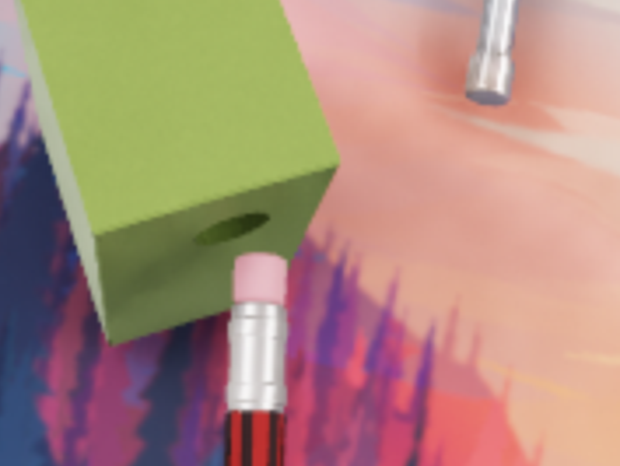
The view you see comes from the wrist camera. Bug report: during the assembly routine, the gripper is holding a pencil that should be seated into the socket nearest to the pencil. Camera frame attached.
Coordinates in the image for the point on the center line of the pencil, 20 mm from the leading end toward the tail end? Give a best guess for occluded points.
x=256, y=399
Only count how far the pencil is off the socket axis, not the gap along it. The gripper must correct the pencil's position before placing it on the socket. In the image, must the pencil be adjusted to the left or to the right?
To the left
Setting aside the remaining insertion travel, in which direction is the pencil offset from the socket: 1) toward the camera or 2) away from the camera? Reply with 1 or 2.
1
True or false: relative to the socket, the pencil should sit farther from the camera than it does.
True
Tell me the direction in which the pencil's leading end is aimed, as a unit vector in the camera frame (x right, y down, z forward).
[0.03, -1.00, 0.07]
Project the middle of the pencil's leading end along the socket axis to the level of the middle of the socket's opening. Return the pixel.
x=244, y=213
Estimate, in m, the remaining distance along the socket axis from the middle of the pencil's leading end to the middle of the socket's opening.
0.007 m
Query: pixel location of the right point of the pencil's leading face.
x=285, y=258
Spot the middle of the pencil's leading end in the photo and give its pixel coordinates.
x=260, y=257
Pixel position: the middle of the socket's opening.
x=231, y=229
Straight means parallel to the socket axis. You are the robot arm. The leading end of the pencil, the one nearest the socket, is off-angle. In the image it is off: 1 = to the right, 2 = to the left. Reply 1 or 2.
1
